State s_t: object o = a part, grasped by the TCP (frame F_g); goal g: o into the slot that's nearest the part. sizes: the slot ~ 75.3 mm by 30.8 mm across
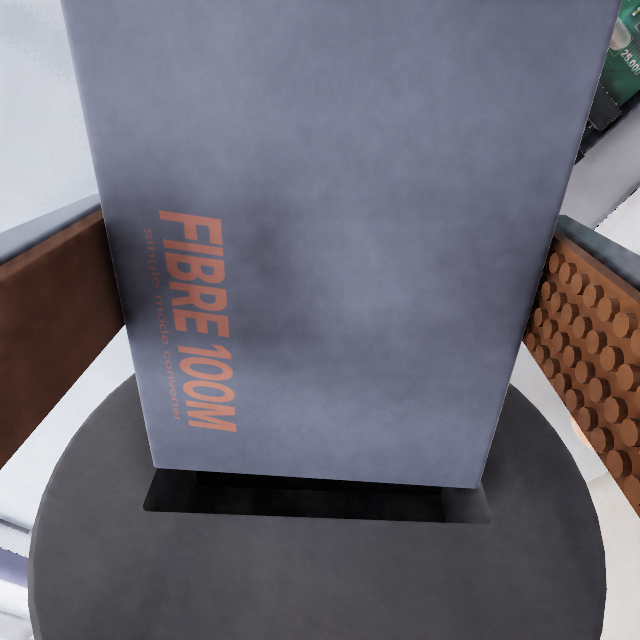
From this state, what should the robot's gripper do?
Tilt the part's tail end 5° towards the camera, pivoting on its leading end. Shift the part 3.0 mm towards the camera. Then guide it straight in.
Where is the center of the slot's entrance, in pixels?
(318, 458)
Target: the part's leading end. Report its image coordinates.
(317, 434)
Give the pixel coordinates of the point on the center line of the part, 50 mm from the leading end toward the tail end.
(326, 234)
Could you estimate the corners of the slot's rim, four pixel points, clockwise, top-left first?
(180, 406), (462, 415), (493, 524), (140, 511)
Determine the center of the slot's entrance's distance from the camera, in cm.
11.6 cm
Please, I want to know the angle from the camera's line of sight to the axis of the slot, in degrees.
38°
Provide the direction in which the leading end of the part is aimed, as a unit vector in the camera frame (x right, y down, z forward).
[-0.03, 0.87, 0.50]
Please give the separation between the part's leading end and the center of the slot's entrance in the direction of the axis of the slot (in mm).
4.9 mm
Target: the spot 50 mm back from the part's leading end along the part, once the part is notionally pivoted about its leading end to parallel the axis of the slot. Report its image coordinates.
(320, 244)
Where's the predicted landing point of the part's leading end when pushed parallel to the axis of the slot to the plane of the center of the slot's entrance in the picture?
(317, 448)
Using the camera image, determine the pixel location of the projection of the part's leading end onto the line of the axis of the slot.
(318, 444)
